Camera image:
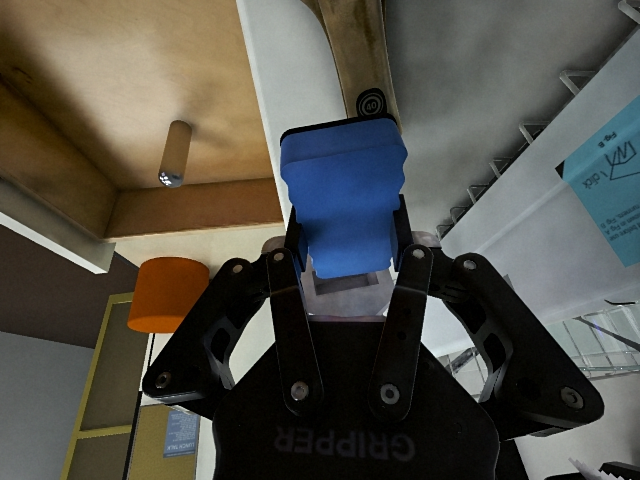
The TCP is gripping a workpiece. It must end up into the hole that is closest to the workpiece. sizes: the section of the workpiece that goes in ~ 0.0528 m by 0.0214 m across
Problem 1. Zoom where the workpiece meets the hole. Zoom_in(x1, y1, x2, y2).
zoom_in(180, 130, 450, 400)
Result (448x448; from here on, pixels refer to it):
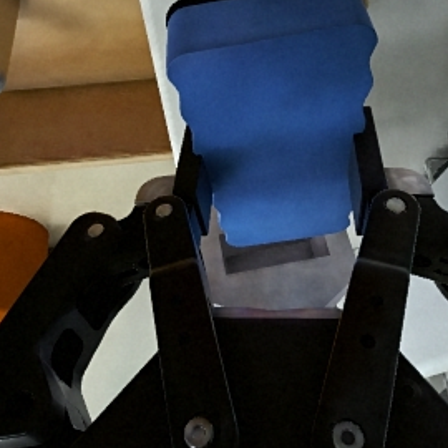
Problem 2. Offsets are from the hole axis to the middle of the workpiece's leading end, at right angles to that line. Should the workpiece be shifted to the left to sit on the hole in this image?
Yes
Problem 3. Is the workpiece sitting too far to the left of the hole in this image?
No
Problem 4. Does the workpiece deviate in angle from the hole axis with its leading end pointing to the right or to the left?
right
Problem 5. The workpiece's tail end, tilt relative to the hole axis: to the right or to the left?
left
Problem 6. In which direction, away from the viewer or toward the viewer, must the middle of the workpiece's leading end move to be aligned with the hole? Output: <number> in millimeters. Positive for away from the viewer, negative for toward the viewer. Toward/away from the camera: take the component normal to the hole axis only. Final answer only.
0.9
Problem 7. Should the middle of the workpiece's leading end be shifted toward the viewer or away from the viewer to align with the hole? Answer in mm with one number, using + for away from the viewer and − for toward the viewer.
0.9
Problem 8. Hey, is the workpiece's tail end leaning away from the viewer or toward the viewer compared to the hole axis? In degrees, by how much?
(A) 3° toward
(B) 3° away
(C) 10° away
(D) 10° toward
B
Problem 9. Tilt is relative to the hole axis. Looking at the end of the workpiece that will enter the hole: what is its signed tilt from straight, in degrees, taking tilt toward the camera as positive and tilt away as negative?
3°
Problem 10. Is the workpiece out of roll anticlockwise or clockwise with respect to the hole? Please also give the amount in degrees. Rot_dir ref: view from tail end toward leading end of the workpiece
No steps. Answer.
clockwise, 5°
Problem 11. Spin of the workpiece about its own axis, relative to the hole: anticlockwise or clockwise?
clockwise
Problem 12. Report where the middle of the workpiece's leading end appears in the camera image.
(285, 218)
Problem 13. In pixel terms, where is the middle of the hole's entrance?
(273, 244)
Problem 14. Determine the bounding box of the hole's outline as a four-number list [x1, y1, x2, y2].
[218, 215, 330, 275]
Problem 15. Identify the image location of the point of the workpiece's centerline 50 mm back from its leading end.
(278, 149)
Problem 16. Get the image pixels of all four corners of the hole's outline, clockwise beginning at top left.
(218, 234), (318, 215), (330, 255), (225, 275)
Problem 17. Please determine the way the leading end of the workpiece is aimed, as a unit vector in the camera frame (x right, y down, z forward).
[0.15, 0.55, 0.82]
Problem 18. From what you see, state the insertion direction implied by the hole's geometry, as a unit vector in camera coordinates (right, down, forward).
[0.02, 0.48, 0.88]
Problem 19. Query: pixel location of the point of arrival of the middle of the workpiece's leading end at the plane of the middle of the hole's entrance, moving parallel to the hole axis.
(280, 247)
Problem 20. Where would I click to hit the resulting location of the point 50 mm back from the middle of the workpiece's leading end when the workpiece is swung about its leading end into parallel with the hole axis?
(297, 158)
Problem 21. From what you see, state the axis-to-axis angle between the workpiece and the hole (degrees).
8°
